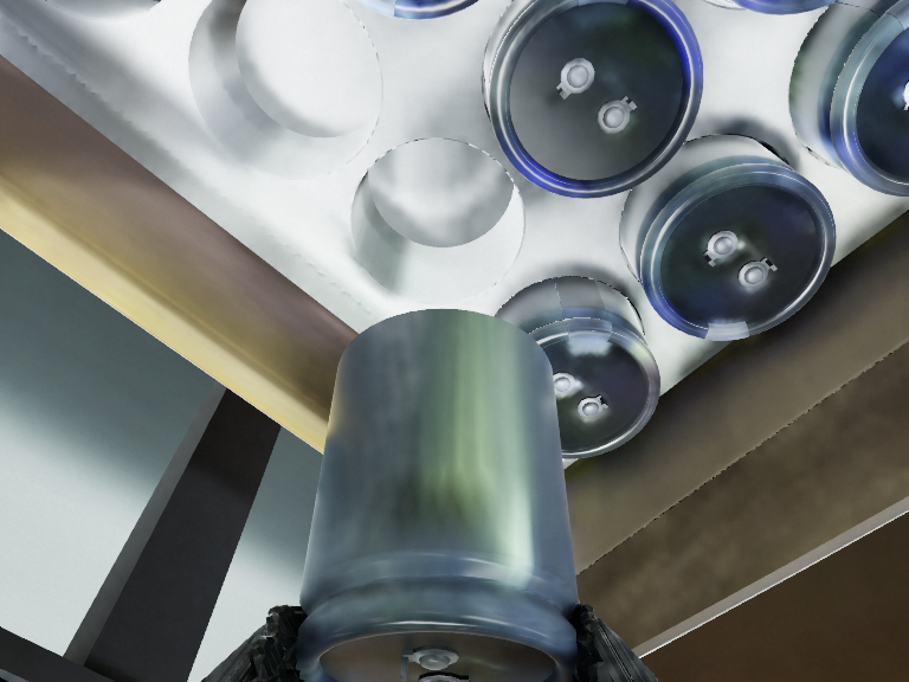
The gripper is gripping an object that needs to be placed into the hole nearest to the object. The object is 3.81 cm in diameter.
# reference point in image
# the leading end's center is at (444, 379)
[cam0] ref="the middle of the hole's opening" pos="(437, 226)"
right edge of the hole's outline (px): (523, 232)
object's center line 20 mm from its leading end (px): (442, 477)
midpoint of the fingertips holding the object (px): (439, 644)
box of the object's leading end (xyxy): [337, 303, 552, 440]
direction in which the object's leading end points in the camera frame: [0.01, -0.74, 0.68]
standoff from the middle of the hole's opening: 45.1 mm
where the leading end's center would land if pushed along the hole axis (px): (449, 271)
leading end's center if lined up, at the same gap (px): (427, 325)
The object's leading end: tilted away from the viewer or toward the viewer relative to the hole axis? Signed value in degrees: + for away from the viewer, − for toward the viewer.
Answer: -16
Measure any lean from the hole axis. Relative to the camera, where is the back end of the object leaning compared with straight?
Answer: Away from the camera
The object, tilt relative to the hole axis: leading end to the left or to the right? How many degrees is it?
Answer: left, 1 degree
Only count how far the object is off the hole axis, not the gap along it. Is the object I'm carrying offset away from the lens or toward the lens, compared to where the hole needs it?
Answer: It's offset away from the lens.
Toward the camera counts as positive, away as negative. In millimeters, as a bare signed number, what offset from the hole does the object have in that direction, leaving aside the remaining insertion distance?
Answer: -11.0
